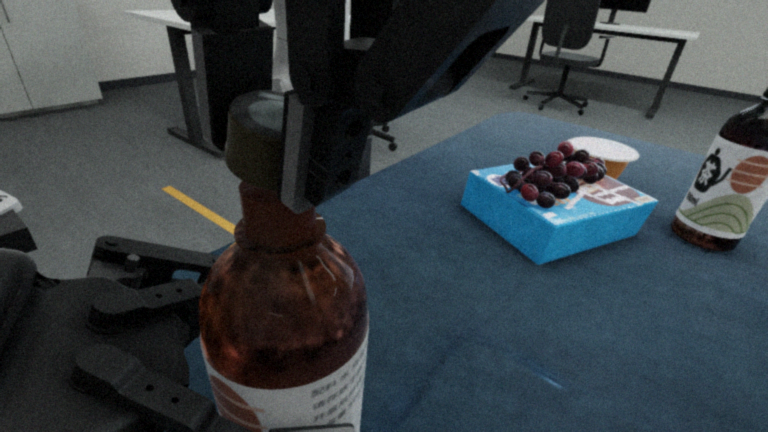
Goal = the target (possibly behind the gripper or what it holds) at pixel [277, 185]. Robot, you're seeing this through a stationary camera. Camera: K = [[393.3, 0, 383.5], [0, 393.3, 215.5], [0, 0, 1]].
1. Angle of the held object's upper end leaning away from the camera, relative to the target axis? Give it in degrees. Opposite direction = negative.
-12
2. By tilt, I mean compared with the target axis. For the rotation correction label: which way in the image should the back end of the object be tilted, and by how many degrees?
Left, 9°
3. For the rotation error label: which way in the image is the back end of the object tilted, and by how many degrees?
Right, 9°
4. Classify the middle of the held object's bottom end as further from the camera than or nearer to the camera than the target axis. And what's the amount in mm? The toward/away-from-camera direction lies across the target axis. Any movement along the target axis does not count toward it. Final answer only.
0.3 mm further
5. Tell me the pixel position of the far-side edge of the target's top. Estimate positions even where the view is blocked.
[276, 169]
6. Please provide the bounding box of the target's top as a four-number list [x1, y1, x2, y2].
[238, 169, 315, 203]
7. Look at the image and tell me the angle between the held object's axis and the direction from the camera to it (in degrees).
55
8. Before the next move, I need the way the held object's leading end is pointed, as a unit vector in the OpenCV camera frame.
[-0.27, 0.73, 0.62]
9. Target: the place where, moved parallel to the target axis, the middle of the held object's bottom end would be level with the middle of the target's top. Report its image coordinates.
[277, 184]
